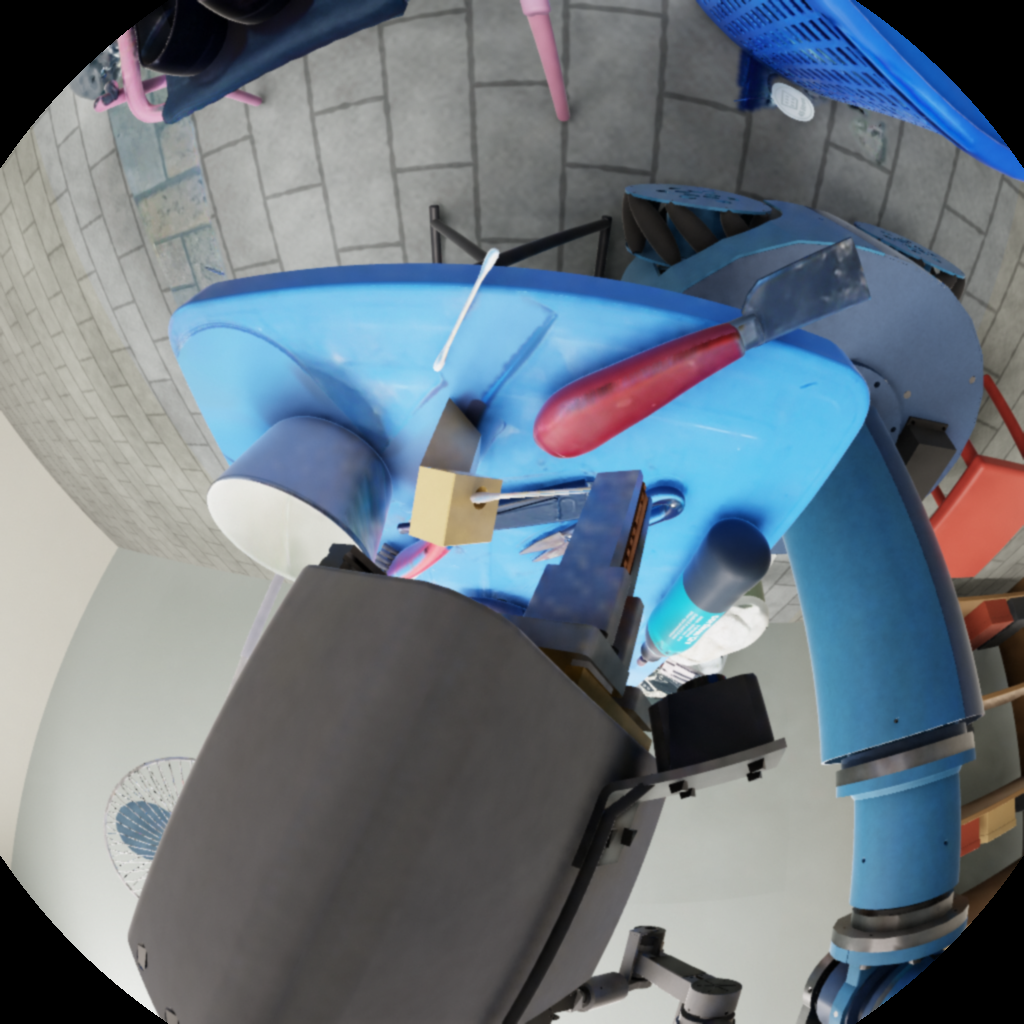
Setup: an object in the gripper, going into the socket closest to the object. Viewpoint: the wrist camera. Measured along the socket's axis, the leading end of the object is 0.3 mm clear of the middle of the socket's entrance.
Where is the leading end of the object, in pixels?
(471, 498)

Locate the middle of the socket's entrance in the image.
(480, 498)

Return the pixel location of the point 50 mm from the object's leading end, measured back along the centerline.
(581, 489)

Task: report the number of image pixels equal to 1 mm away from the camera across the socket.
1.3

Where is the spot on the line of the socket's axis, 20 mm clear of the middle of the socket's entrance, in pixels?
(519, 507)

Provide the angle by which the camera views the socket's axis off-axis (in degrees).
55°

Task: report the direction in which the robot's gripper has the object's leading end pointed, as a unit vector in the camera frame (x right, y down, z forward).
[-0.84, 0.04, 0.55]

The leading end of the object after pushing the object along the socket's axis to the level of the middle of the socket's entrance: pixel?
(470, 498)

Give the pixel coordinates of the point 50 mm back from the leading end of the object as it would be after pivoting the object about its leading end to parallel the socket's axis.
(580, 525)

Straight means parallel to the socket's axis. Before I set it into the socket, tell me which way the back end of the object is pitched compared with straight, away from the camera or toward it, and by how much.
Toward the camera by 3°

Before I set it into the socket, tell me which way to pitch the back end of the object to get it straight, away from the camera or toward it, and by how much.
Away from the camera by 3°

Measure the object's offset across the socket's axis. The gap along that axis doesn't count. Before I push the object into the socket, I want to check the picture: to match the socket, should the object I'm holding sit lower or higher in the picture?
higher

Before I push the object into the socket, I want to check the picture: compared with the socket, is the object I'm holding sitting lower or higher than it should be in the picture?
lower

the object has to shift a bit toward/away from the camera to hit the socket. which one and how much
away, 7.0 mm

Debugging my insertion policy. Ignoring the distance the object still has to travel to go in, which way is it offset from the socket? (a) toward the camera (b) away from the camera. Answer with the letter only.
a

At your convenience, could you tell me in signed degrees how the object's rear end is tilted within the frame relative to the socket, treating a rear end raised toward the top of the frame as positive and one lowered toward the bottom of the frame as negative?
+15°

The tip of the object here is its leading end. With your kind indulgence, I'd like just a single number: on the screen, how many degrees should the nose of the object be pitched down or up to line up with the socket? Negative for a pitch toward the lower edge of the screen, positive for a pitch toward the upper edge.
+15°
